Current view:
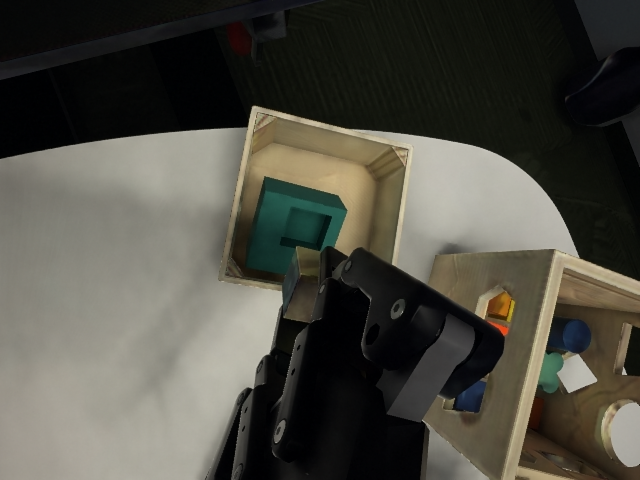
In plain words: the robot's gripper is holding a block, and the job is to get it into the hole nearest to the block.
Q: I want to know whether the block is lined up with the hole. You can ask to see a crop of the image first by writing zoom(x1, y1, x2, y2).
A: zoom(210, 150, 390, 330)
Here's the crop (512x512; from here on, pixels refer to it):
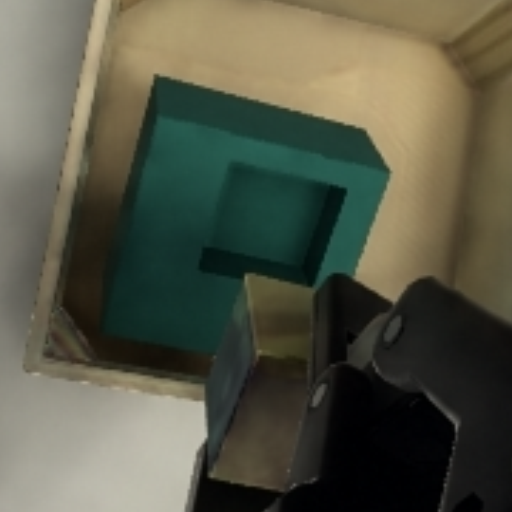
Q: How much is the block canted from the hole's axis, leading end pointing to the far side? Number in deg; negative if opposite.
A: -1.7
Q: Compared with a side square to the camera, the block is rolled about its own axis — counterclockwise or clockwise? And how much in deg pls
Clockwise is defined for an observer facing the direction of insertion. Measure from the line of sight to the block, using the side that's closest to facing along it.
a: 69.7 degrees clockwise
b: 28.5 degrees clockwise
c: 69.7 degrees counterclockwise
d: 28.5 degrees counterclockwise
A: b
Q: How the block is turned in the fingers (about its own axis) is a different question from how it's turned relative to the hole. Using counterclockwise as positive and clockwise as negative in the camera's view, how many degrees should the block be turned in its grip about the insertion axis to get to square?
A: -13.2°
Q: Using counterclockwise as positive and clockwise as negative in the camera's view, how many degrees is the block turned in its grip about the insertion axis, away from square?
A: +13.2°
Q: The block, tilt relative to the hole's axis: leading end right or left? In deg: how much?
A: 2.3 degrees right
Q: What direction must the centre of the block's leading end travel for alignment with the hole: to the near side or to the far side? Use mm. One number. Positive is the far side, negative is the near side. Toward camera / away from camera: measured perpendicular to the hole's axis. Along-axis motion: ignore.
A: 5.6
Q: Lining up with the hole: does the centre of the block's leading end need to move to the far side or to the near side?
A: far side
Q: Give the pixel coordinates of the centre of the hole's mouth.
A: (272, 229)
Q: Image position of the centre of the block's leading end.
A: (292, 347)
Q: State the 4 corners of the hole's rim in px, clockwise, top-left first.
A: (229, 159), (348, 188), (311, 294), (196, 270)
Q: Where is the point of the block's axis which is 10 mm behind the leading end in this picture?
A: (298, 376)
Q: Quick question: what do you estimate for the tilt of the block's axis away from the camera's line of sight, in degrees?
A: 34.2
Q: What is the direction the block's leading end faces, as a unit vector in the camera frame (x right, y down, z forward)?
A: [-0.13, -0.48, 0.87]
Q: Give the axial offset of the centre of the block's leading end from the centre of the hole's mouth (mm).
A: 66.9
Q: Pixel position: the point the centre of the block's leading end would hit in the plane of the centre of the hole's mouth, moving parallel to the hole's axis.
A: (256, 214)
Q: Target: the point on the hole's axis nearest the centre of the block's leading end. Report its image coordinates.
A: (312, 365)
